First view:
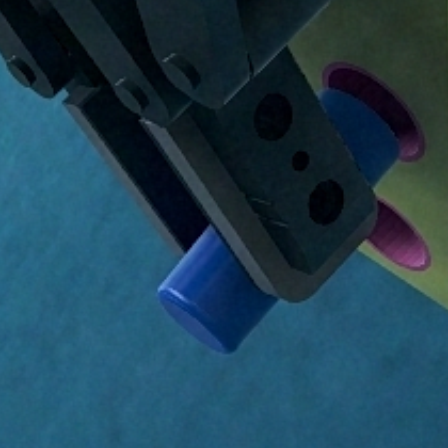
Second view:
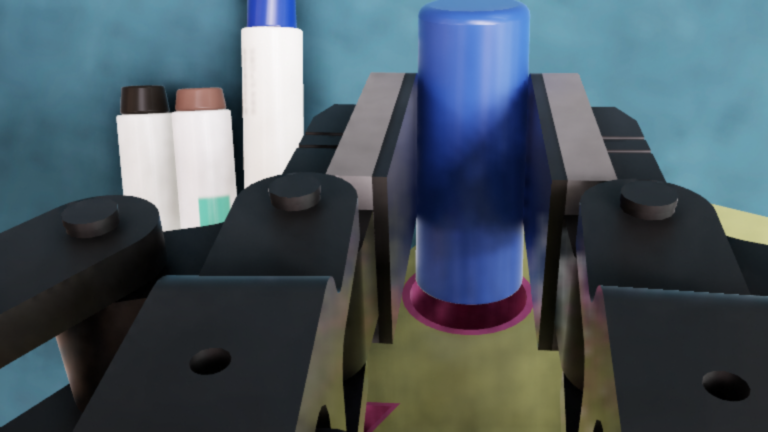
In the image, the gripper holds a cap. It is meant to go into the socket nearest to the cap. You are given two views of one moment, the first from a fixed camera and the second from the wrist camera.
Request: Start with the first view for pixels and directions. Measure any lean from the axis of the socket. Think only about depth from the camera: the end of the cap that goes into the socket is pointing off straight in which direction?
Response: Toward the camera
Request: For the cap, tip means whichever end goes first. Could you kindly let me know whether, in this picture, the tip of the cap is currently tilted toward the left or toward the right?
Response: The tip is tilted toward the left.
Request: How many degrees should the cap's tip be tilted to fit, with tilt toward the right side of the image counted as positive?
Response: 4°
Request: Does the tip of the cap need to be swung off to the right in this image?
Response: Yes.
